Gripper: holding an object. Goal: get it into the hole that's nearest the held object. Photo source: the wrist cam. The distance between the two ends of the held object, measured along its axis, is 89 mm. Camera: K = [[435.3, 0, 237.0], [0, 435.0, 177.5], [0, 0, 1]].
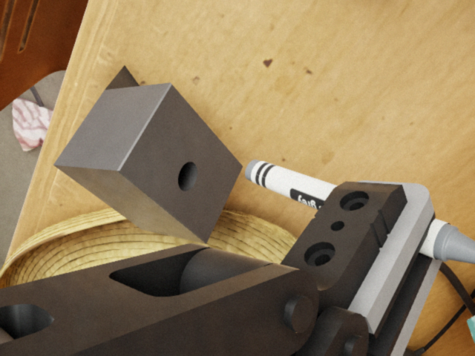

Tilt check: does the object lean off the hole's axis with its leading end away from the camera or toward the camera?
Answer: Away
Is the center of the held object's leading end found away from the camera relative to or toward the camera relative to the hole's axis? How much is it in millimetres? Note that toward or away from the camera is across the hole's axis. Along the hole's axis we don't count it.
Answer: 5.3 mm away
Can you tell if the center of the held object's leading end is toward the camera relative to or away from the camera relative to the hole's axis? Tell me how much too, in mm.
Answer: 5.3 mm away
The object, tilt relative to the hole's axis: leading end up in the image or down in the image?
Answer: Up
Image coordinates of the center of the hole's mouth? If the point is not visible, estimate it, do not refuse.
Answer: (187, 176)
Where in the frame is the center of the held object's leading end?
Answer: (251, 169)
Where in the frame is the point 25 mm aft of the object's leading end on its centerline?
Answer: (294, 185)
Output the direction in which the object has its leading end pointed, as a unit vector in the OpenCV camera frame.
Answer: [-0.53, -0.22, 0.82]
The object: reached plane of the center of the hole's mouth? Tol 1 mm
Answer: No
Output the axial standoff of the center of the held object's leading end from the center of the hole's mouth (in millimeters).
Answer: 27.4
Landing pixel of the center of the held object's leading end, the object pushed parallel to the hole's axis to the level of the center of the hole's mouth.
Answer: (198, 165)
